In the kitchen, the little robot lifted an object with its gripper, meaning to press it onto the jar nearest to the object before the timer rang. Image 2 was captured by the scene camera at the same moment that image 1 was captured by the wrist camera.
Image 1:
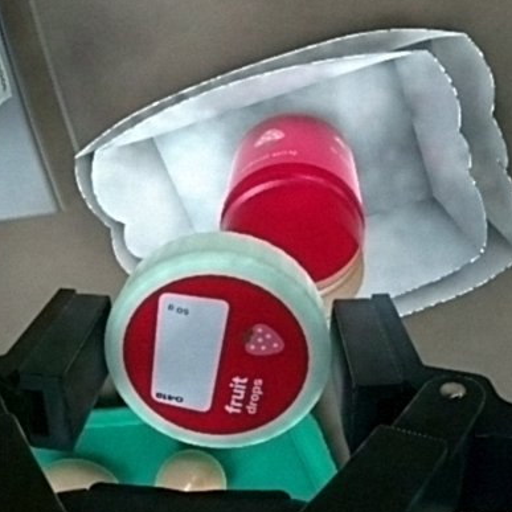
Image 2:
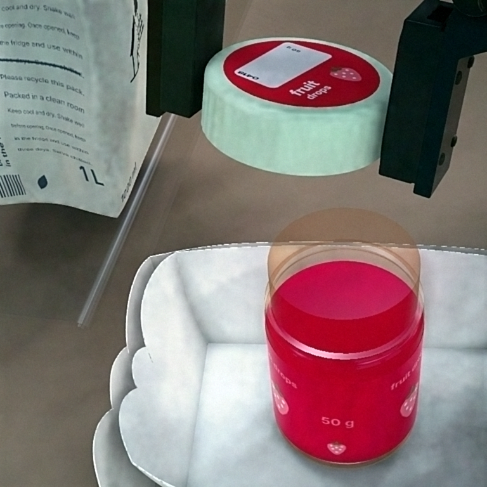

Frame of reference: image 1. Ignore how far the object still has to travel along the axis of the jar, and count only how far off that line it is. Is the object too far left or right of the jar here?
left

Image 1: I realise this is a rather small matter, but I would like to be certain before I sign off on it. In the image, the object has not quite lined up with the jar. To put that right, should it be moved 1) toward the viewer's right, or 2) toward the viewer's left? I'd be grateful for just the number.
1

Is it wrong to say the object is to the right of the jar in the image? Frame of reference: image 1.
Yes

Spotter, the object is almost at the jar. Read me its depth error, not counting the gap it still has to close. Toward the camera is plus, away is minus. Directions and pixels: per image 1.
+7.3 mm

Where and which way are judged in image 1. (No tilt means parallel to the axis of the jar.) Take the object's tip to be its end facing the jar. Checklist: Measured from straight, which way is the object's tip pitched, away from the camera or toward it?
The tip is pitched 15° away from the camera.
